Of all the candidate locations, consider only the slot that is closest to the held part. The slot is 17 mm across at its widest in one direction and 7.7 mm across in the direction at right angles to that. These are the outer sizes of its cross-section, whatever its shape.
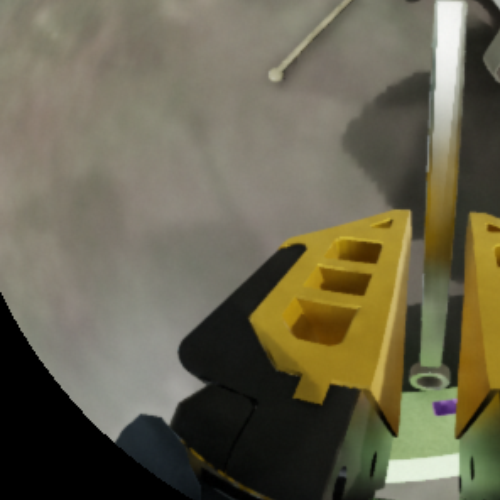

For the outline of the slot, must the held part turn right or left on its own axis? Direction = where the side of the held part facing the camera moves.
right
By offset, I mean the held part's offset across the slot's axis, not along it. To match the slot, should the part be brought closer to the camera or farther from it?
Closer
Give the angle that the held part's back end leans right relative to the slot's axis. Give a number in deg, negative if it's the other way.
-1
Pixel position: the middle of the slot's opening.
(454, 406)
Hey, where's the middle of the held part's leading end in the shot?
(429, 385)
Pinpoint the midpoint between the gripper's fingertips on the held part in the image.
(439, 221)
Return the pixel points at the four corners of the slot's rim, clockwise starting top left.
(433, 402), (471, 396), (475, 409), (436, 415)
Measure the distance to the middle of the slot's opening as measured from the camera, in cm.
16.7 cm
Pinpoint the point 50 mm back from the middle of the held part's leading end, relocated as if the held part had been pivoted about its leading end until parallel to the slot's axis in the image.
(435, 315)
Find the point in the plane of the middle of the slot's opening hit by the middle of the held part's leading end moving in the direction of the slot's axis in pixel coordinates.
(428, 395)
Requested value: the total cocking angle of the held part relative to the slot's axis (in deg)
1°
